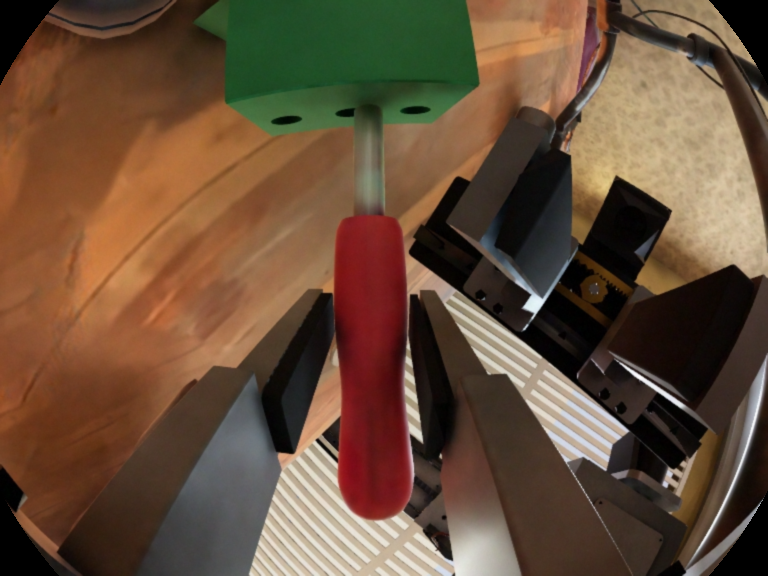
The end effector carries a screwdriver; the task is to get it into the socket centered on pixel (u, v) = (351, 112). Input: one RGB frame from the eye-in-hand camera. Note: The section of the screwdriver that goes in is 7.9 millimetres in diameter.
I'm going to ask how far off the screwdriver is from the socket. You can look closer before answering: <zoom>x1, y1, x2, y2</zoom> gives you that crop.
<zoom>290, 60, 460, 230</zoom>
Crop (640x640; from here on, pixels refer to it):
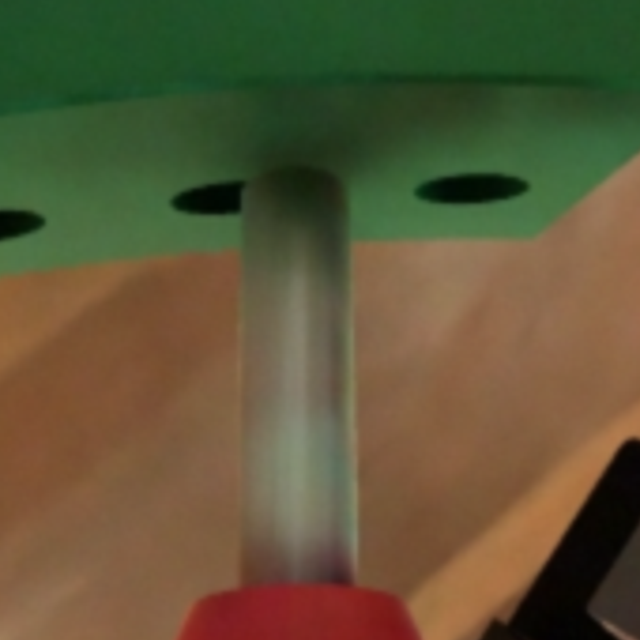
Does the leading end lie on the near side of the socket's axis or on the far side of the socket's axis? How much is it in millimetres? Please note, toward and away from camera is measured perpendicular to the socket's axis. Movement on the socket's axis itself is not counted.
Near side, 7.1 mm
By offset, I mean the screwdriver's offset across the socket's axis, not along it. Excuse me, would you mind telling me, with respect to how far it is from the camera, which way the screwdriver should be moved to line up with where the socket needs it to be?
Farther from the camera
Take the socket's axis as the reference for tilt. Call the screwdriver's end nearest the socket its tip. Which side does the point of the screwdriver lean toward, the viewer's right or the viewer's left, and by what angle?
The viewer's right, 4°
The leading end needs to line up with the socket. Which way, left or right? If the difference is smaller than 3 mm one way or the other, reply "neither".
Left
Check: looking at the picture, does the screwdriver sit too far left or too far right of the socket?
Too far right
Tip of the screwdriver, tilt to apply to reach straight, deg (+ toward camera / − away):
16°
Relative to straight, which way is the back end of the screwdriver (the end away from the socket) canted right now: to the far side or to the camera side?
Camera side
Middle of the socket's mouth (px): (229, 198)
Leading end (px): (295, 192)
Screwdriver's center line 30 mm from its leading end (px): (298, 589)
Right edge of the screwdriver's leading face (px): (350, 191)
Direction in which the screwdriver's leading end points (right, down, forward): [-0.02, -1.00, -0.03]
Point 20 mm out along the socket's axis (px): (248, 444)
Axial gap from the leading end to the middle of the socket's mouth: 1.9 mm
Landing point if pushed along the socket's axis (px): (293, 167)
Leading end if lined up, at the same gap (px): (231, 221)
